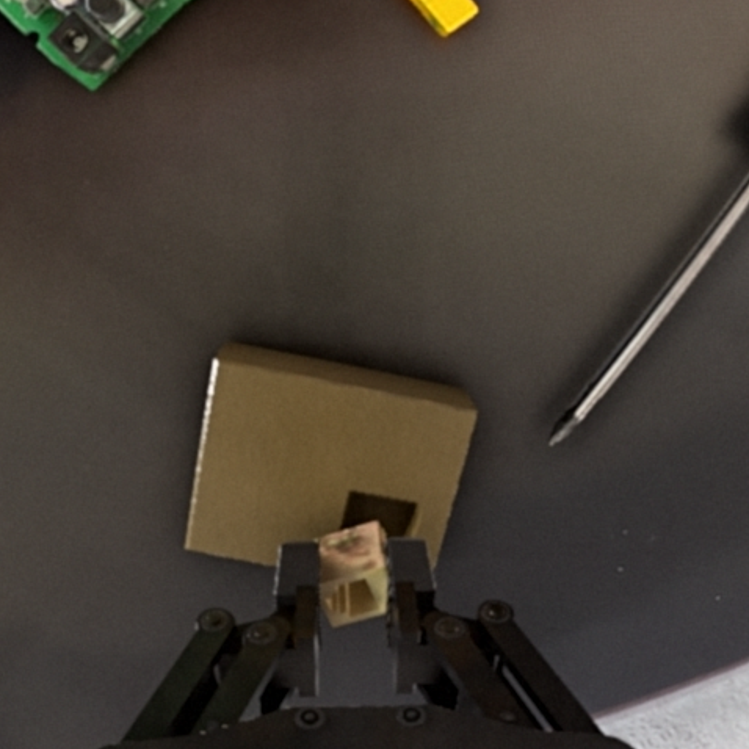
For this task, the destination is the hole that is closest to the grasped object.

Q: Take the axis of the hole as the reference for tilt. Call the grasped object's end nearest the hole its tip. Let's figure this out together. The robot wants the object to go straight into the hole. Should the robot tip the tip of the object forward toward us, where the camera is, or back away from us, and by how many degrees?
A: Back away from us, 13 degrees.
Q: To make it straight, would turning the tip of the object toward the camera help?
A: No
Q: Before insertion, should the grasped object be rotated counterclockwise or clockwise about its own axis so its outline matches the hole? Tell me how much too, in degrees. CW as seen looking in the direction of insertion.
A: 32° clockwise
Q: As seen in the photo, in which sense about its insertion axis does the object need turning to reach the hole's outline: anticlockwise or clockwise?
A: clockwise
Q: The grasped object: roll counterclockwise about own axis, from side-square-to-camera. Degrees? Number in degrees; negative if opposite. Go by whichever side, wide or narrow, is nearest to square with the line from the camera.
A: 17
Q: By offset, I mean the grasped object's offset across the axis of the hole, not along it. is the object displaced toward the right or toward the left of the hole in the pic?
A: toward the left
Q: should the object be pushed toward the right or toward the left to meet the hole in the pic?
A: toward the right
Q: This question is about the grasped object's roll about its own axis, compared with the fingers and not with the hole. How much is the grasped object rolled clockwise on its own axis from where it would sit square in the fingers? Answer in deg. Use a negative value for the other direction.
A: -19
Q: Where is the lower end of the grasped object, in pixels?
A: [355, 551]
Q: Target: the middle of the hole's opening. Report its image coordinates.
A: [380, 524]
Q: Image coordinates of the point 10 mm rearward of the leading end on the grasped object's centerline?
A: [356, 580]
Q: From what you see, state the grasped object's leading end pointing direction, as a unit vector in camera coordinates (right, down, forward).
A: [-0.02, -0.52, 0.85]
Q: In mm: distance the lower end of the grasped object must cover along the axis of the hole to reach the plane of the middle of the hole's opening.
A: 13.1 mm
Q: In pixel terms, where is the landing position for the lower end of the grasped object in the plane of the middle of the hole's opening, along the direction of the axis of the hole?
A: [353, 527]
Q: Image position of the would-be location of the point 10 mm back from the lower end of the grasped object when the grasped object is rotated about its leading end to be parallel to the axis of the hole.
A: [356, 571]
